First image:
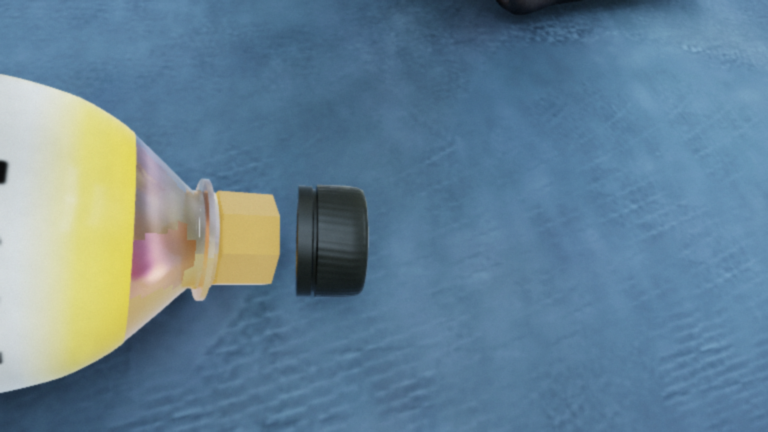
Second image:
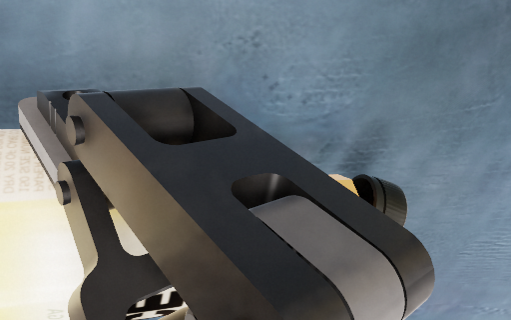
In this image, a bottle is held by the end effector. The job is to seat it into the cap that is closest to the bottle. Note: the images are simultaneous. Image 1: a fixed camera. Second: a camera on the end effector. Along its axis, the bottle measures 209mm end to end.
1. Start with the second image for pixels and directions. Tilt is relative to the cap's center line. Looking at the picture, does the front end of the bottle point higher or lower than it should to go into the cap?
higher
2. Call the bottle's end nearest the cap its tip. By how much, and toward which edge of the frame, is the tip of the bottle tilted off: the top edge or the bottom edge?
15° toward the top edge
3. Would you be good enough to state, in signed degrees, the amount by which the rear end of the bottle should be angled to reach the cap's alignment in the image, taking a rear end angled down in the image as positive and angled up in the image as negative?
-15°
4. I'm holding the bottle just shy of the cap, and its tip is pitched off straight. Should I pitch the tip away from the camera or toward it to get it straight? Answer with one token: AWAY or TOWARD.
TOWARD
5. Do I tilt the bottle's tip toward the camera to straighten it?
Yes.
